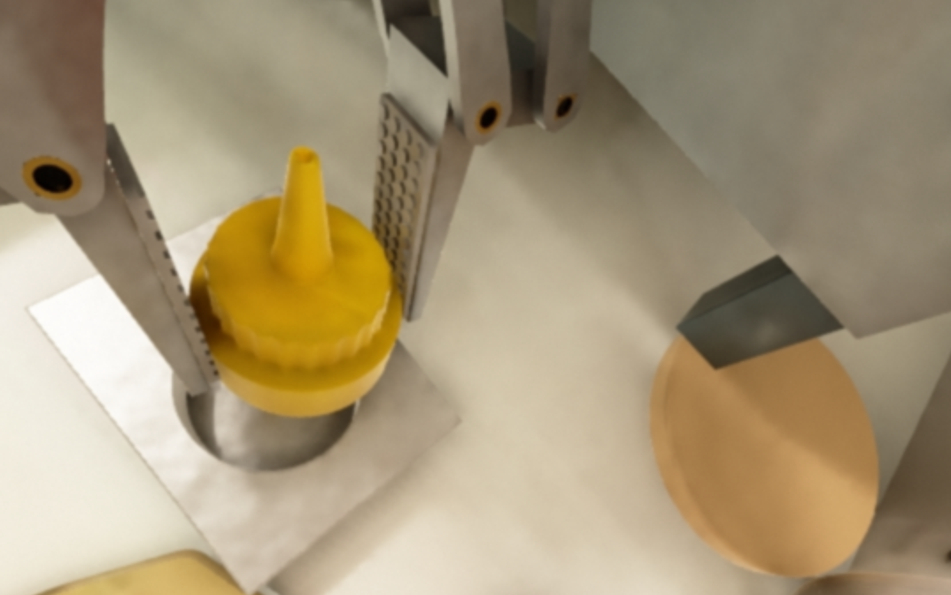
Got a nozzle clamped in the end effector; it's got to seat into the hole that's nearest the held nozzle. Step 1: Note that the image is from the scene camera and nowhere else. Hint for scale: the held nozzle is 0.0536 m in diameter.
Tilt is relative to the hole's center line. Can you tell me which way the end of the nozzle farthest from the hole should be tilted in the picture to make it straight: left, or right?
Left

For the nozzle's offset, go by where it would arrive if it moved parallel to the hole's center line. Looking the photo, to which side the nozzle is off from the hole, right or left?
Right

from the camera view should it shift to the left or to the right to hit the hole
to the left

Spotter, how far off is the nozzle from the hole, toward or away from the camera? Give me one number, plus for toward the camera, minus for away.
-11.9 mm

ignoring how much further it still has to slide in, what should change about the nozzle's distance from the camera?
make it closer

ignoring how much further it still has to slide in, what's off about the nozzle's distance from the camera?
it's too far

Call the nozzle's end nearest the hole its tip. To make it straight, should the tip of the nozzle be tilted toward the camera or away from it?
The tip should be tilted 8° away from the camera.
